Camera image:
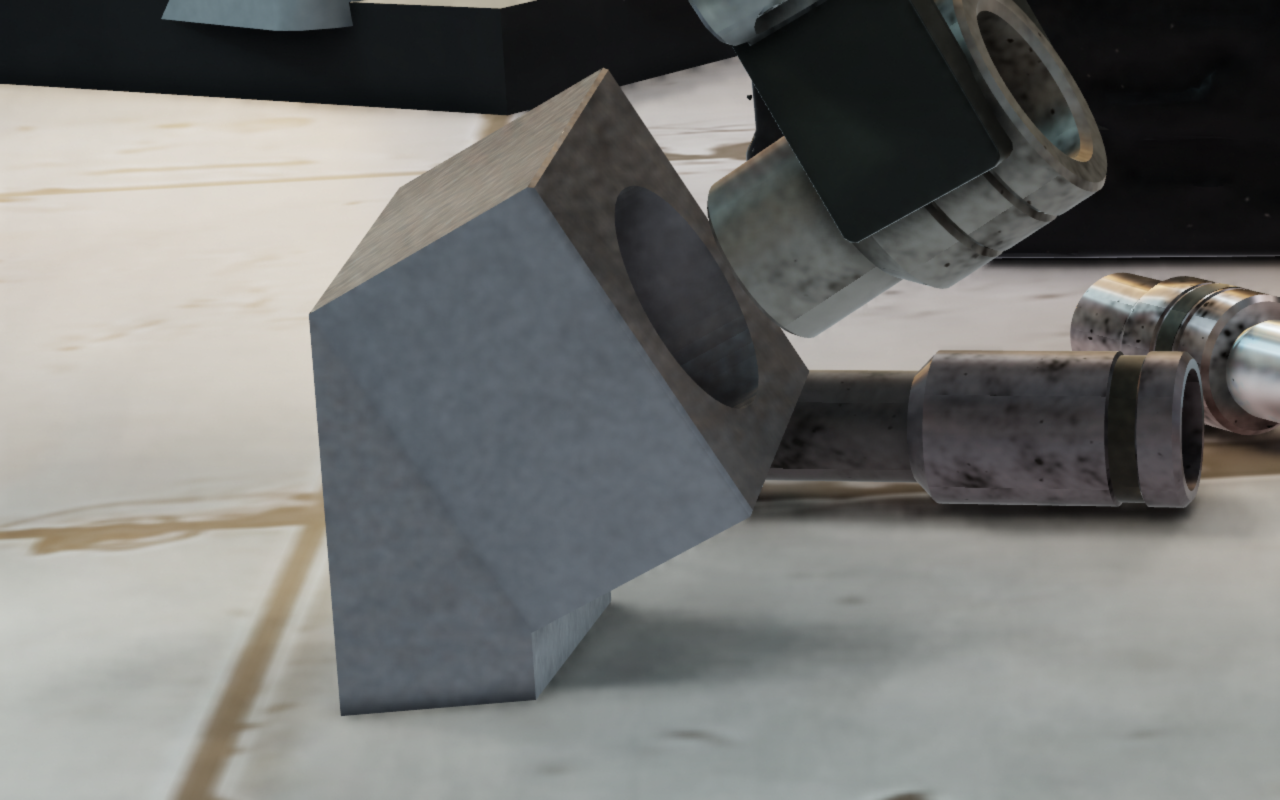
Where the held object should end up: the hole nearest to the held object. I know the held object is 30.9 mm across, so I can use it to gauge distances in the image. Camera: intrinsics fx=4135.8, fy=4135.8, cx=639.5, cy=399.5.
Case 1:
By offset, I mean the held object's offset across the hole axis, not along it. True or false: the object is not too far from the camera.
True

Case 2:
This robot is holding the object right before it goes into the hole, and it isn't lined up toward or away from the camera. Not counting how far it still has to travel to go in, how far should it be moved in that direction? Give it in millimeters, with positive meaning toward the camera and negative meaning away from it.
-2.7 mm

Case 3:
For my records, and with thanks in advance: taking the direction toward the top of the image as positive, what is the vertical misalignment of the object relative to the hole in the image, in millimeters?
-0.8 mm

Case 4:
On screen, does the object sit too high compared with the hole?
No

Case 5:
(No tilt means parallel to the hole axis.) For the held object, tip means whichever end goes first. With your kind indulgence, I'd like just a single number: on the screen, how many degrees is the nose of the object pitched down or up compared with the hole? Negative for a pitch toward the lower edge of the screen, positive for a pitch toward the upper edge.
-4°
